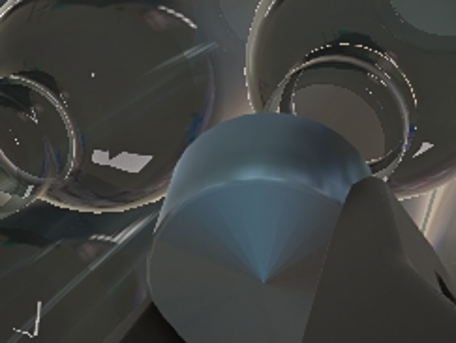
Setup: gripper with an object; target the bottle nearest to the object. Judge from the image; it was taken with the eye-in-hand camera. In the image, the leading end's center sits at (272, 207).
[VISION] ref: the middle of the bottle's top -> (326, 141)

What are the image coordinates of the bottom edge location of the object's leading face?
(273, 292)

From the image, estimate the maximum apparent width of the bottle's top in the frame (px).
144 px

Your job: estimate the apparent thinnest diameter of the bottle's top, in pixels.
134 px

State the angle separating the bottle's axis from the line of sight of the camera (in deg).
21.4°

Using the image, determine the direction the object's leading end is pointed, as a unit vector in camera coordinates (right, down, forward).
[0.07, -0.51, 0.85]

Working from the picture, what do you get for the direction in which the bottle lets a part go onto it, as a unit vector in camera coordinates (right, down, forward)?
[0.27, -0.36, 0.89]

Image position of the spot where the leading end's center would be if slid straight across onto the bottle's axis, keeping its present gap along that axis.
(268, 222)

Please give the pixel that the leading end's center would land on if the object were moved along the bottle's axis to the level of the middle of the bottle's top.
(330, 129)

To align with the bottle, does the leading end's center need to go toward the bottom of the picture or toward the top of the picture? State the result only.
Down

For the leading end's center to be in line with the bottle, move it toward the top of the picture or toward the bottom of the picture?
Down

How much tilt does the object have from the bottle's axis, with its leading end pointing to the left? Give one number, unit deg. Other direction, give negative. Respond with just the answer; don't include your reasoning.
11.6

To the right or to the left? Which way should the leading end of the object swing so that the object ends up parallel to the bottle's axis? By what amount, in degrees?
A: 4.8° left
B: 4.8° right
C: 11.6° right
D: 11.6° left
C

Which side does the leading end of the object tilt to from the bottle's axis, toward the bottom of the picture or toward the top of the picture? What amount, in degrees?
Up, 9.1°

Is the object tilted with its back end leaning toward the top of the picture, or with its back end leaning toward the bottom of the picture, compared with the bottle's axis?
Down
